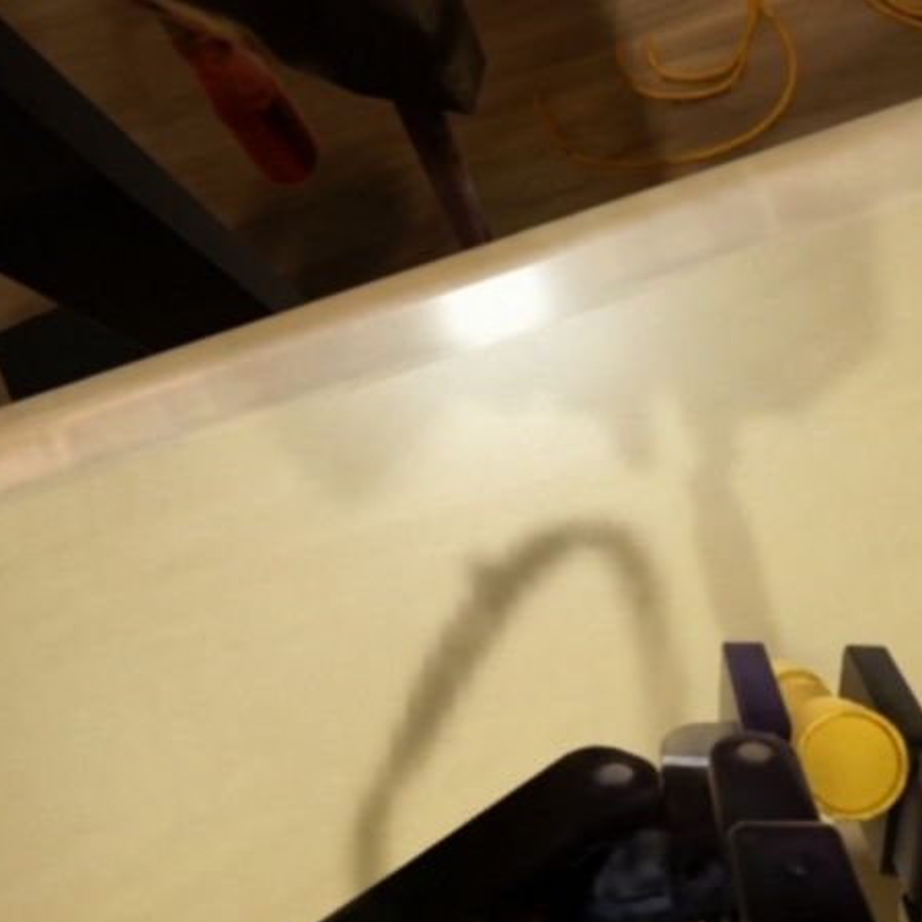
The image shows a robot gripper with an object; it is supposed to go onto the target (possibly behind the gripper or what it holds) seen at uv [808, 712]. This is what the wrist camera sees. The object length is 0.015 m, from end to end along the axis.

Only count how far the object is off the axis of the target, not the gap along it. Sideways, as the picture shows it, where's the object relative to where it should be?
Too far left
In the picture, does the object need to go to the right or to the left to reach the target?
It needs to go to the right.
